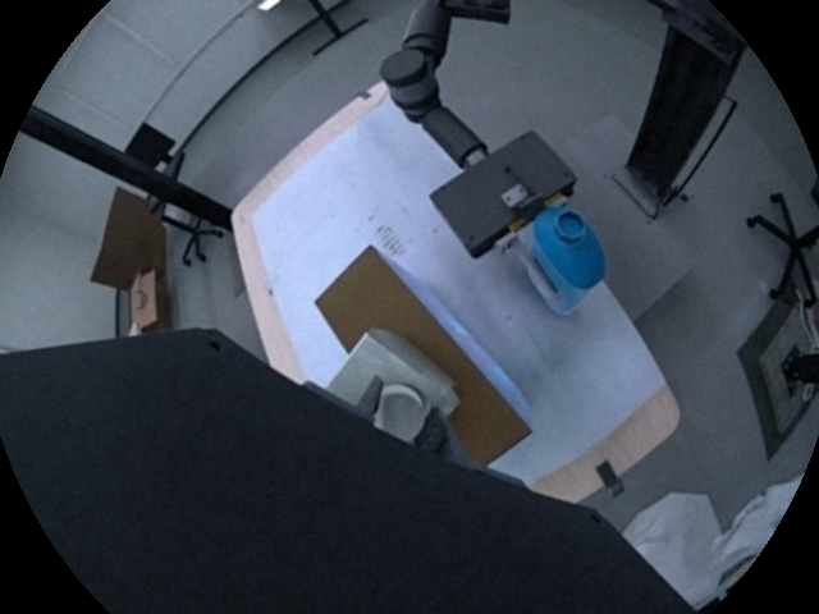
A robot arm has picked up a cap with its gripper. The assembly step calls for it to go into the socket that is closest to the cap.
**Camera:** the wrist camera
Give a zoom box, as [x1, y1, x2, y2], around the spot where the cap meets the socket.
[330, 330, 460, 460]
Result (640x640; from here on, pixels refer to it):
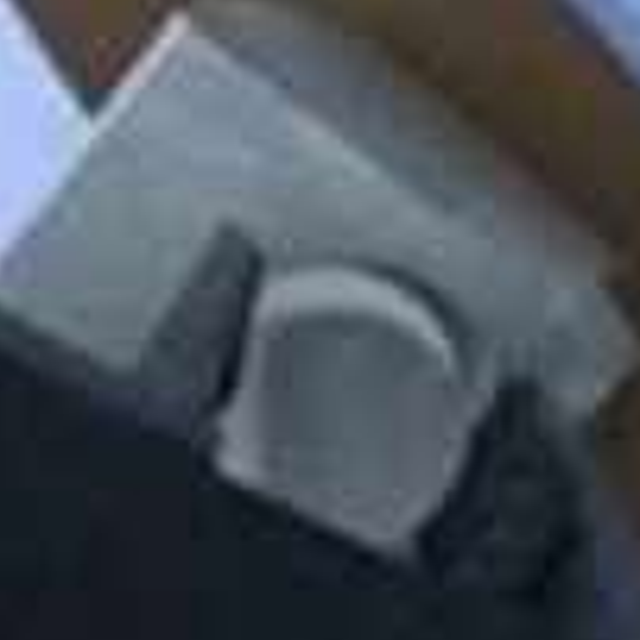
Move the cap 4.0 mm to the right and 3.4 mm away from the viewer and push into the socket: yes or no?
Yes. It's already straight, so go ahead.
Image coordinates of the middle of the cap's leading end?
(330, 386)
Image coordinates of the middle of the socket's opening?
(361, 389)
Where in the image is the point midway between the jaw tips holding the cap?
(341, 392)
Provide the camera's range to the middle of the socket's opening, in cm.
19.6 cm
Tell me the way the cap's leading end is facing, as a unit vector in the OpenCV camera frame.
[-0.03, -0.02, 1.00]
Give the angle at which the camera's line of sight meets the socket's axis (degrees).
21°
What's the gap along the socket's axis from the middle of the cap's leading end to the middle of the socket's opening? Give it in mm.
7.6 mm
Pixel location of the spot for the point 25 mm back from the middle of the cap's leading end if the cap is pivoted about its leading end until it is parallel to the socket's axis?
(330, 465)
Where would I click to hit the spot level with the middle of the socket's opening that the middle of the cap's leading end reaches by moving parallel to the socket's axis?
(330, 366)
